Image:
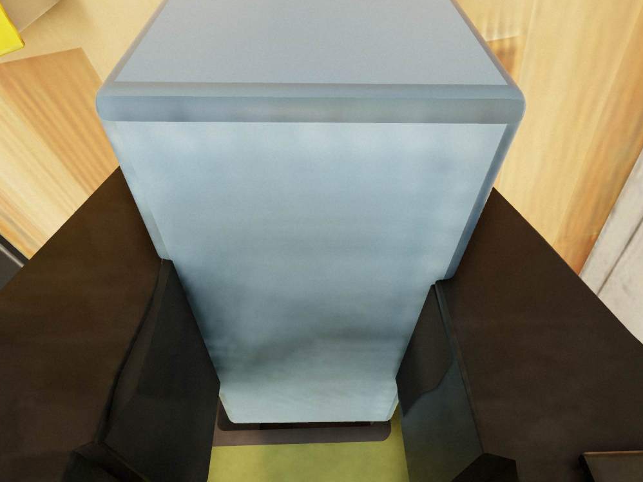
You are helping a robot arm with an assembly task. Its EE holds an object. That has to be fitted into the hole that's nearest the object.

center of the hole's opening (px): [298, 351]
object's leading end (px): [310, 347]
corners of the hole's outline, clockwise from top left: [237, 294], [364, 287], [376, 426], [215, 431]
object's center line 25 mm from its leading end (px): [311, 267]
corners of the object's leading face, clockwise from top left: [245, 286], [374, 286], [392, 424], [228, 426]
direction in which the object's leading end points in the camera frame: [-0.02, 0.68, 0.73]
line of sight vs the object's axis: 27°
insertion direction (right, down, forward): [0.09, 0.67, 0.73]
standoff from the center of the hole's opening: 6 mm
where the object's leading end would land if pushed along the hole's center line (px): [313, 360]
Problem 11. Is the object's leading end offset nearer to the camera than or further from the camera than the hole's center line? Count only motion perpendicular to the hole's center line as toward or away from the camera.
nearer
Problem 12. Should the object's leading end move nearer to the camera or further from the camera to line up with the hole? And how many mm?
3 mm further
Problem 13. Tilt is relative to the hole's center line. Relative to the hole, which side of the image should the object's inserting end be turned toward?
Right
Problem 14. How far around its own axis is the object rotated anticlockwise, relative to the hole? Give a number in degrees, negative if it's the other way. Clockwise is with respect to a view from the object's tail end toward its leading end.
+1
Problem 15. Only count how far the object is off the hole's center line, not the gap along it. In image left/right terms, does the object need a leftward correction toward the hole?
Yes
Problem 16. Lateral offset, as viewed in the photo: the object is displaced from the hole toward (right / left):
Right
